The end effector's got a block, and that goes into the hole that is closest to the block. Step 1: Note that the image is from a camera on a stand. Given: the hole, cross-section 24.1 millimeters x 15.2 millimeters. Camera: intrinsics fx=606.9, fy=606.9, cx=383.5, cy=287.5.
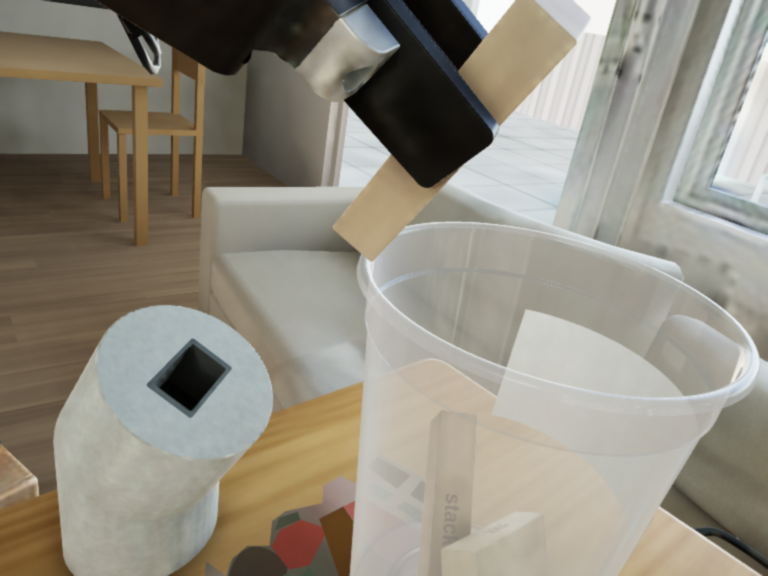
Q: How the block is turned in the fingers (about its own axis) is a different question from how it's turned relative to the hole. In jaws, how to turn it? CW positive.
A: -2°
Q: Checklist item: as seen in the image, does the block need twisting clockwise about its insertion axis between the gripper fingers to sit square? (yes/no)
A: No
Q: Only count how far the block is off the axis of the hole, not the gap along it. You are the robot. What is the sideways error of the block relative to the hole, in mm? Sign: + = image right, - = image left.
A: +14.8 mm
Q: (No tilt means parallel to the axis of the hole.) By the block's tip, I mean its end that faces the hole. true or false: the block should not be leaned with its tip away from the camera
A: true
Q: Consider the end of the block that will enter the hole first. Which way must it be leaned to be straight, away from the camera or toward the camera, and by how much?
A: Toward the camera, 10°
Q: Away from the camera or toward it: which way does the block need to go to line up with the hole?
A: toward
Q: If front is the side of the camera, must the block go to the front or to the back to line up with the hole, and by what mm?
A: To the front, 8.0 mm.
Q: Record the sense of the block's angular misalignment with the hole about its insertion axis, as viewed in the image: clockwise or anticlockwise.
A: clockwise
